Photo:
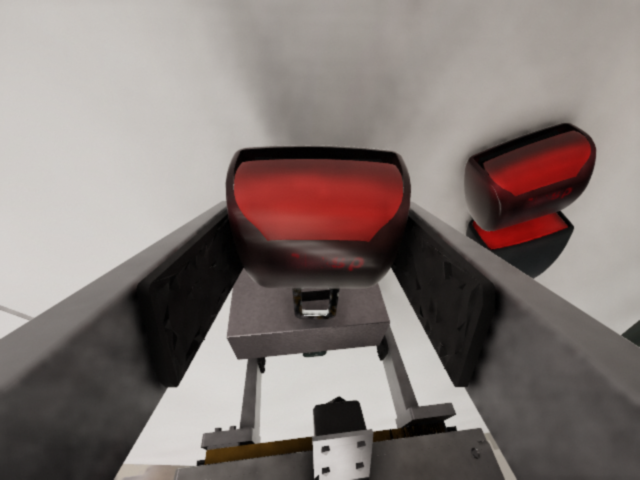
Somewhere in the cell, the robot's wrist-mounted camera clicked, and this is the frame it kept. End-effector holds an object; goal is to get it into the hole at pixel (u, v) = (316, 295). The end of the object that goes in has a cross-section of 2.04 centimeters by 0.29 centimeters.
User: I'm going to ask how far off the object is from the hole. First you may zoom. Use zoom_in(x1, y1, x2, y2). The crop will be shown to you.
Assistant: zoom_in(230, 210, 450, 430)
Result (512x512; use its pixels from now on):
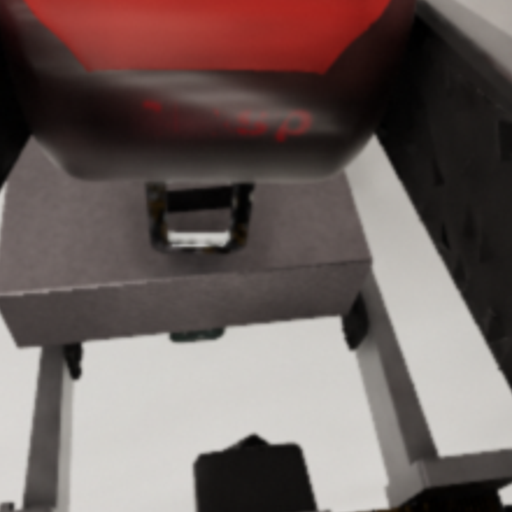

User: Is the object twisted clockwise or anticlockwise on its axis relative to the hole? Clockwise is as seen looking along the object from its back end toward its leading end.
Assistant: Clockwise

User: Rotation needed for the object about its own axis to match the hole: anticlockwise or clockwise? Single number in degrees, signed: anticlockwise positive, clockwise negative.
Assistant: 5.9

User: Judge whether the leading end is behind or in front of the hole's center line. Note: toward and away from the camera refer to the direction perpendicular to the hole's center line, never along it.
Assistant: In front
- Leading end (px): (198, 249)
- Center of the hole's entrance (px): (200, 199)
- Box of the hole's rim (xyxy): [150, 184, 251, 214]
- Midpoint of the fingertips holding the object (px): (204, 58)
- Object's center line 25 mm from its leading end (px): (199, 186)
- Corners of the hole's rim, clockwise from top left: (150, 192), (247, 184), (251, 206), (151, 214)
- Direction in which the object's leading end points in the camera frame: [-0.03, 0.68, 0.73]
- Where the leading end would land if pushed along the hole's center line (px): (198, 256)
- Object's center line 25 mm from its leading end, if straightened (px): (201, 185)
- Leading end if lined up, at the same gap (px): (201, 191)
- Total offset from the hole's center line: 14.5 mm
